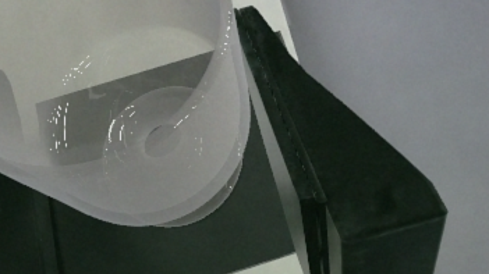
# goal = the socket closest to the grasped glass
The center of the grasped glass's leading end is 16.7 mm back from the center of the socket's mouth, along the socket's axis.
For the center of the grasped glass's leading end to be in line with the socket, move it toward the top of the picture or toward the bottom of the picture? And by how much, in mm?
3 mm up

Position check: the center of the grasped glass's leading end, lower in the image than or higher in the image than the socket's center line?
Lower

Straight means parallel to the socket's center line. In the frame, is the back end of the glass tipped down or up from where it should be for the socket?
up

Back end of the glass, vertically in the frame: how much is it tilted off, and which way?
3°, up

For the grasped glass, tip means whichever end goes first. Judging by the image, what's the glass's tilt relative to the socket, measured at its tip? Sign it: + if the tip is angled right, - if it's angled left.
3°

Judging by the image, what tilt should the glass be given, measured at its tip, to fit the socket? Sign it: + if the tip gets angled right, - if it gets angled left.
-3°

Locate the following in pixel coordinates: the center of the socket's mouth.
(174, 155)

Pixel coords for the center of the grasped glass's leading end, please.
(173, 154)

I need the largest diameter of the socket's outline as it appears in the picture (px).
137

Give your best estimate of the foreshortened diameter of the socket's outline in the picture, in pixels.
130

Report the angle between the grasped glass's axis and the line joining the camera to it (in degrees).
18

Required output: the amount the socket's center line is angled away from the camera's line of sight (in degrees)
14

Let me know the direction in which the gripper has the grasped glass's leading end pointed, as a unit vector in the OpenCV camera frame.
[0.11, 0.43, 0.90]

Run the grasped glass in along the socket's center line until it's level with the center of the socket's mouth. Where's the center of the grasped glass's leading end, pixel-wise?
(178, 162)

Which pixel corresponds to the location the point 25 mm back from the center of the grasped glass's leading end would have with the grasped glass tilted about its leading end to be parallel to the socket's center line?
(163, 140)
